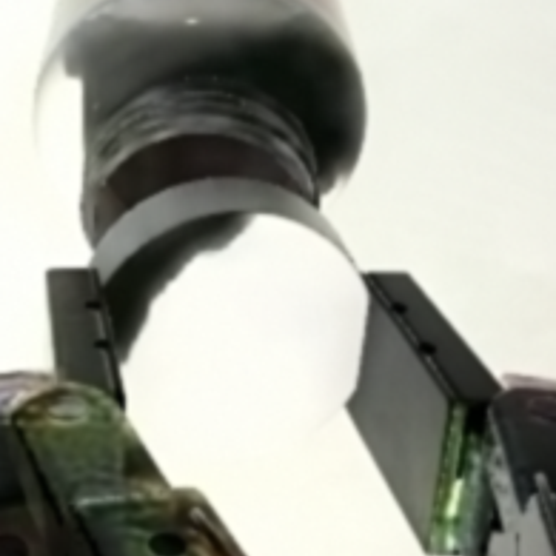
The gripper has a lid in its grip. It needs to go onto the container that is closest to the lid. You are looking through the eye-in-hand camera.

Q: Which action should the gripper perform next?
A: Tilt the lid's tail end 9 degrees to the left and 12 degrees away from the viewer, pivoting on its leading end. Shift the lid 2 mm to the left and 4 mm toward the viewer. Then guide it straight on.
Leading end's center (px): (216, 304)
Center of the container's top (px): (198, 222)
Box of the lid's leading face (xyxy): [79, 177, 353, 420]
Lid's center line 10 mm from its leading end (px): (228, 338)
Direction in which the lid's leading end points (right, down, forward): [-0.01, -0.39, 0.92]
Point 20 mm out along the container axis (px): (200, 308)
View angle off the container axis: 37 degrees
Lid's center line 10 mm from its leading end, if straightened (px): (218, 351)
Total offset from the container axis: 5 mm
